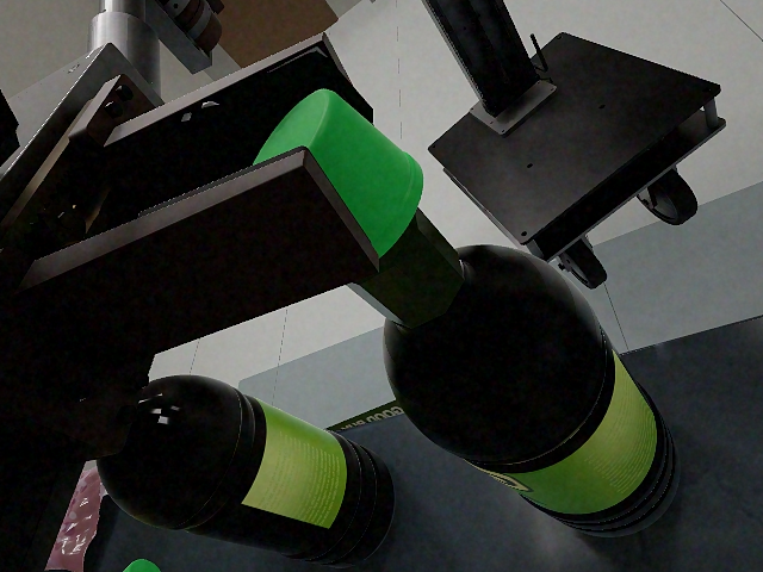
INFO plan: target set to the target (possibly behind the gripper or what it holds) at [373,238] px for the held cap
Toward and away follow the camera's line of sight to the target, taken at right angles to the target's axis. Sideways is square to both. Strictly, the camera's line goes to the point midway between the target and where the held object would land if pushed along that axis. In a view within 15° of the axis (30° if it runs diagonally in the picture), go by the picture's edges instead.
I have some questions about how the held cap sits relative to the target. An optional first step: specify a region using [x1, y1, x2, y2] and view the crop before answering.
[220, 50, 480, 310]
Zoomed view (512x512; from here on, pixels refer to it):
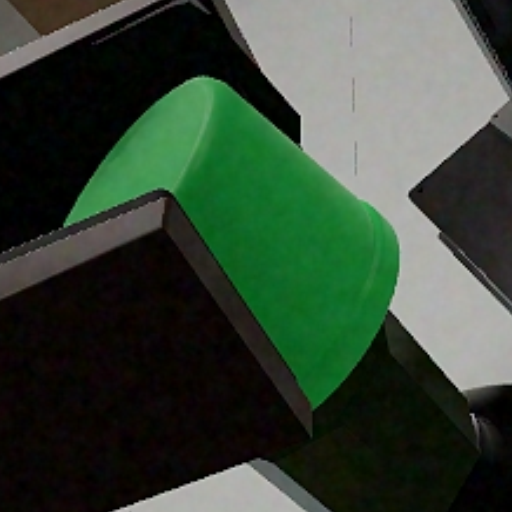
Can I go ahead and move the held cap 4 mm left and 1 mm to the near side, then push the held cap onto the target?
No. Swing the held cap's rear end 7° right and 5° to the near side, pivoting on its leading end. Then make that move, and slide it straight on.
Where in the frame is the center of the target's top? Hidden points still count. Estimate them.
(301, 371)
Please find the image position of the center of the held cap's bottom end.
(300, 324)
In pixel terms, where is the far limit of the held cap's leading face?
(259, 284)
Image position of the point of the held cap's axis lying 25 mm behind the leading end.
(124, 189)
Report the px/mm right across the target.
8.6
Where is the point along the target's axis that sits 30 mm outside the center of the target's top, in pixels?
(120, 193)
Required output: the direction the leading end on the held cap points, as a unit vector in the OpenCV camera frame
[0.69, 0.46, 0.56]
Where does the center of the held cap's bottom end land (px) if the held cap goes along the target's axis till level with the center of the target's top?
(320, 345)
